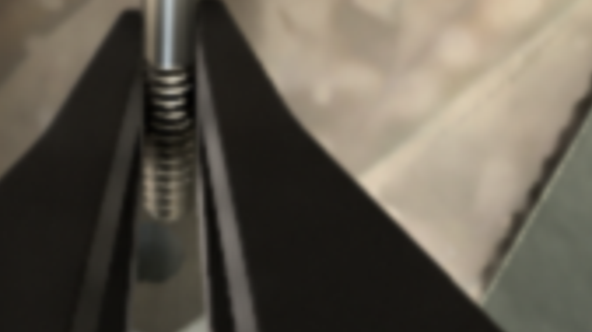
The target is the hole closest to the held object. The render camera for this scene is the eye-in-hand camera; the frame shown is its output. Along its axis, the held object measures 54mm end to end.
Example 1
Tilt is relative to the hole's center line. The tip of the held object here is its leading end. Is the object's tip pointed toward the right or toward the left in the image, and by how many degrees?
Toward the right, 5°

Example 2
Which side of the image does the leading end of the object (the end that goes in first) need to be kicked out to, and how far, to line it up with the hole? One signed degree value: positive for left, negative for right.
5°

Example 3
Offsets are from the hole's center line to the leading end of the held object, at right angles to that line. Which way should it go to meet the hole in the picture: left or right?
Left
